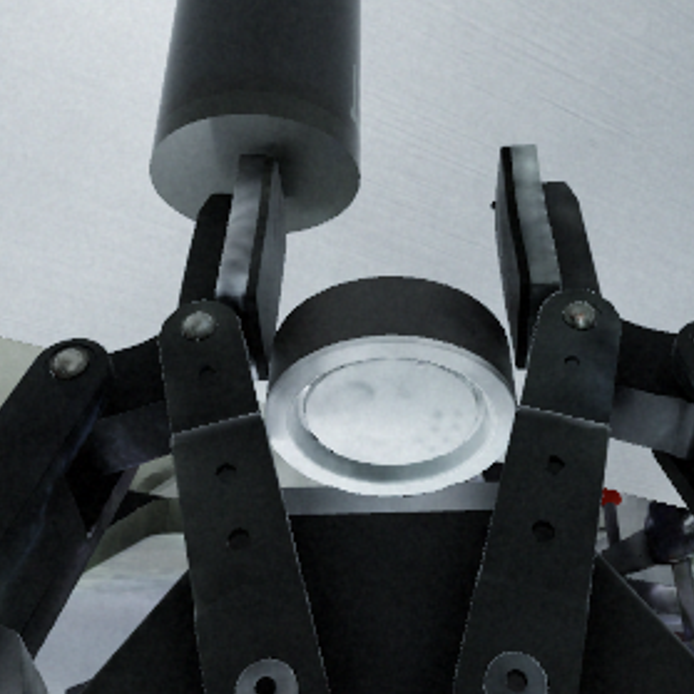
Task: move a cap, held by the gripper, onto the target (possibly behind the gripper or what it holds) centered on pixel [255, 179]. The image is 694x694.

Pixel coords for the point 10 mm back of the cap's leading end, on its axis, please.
(391, 409)

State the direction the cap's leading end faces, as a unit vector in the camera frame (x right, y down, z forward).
[0.00, -0.60, 0.80]

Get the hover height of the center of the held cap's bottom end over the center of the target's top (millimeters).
37

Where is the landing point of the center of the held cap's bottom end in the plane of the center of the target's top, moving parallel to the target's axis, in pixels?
(387, 178)

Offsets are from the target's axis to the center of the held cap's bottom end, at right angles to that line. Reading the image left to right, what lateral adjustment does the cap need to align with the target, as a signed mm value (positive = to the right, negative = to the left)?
-25 mm

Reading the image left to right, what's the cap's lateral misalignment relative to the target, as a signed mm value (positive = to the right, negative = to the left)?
+25 mm

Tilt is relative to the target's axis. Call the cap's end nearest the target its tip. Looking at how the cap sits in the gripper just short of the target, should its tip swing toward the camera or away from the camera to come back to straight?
Its tip should swing 14.3° toward the camera.

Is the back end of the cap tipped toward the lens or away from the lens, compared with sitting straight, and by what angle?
Toward the lens, 14.3°

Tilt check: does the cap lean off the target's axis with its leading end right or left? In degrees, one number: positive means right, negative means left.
1.4
